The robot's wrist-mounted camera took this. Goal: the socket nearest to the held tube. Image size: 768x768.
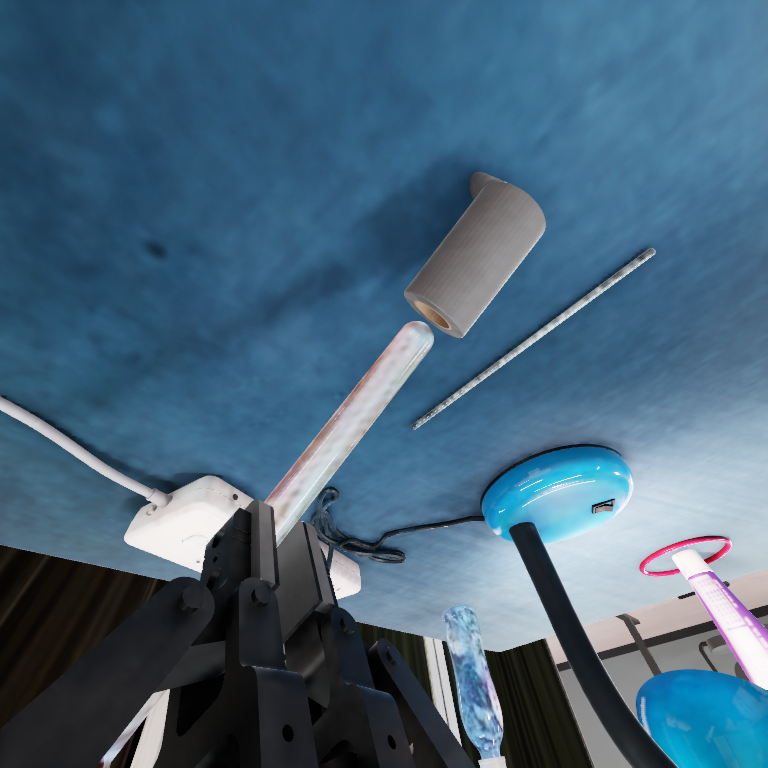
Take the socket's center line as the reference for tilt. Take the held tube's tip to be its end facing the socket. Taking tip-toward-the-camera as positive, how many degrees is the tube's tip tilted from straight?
-8 degrees
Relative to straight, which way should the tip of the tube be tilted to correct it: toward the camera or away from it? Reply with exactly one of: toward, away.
toward
